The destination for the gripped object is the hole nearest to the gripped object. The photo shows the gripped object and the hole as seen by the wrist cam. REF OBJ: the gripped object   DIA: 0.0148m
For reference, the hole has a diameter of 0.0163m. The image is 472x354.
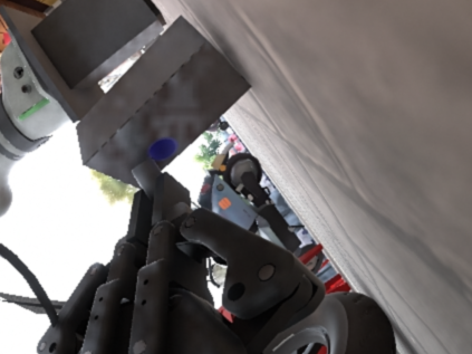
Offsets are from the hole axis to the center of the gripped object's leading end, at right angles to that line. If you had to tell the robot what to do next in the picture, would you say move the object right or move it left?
I'd say move it right.
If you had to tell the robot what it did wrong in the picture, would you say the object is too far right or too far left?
I'd say it's too far left.
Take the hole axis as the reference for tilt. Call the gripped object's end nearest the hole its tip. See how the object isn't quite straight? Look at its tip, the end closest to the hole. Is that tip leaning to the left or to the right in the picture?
Left
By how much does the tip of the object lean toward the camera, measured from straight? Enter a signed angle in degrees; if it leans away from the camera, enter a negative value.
33°
